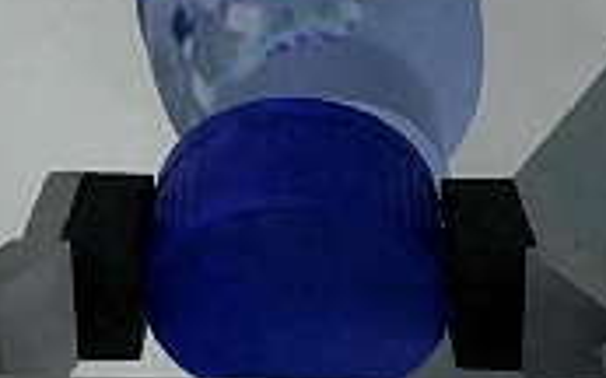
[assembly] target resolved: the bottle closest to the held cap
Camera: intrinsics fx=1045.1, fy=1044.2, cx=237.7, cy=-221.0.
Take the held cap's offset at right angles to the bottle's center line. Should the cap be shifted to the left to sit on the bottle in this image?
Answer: No
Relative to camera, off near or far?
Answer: Near
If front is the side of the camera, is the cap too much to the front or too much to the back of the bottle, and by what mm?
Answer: Too much to the front, 3.4 mm.
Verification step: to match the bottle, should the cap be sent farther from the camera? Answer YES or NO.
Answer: YES
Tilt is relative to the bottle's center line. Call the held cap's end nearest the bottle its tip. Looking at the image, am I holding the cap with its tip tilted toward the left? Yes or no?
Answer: No
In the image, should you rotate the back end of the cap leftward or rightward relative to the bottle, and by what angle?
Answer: Rightward, 3°
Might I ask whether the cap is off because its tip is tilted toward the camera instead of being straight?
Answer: Yes
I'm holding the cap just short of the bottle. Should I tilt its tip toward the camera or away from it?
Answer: Away from the camera.
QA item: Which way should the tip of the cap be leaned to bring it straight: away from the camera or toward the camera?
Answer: The tip should be leaned 10° away from the camera.
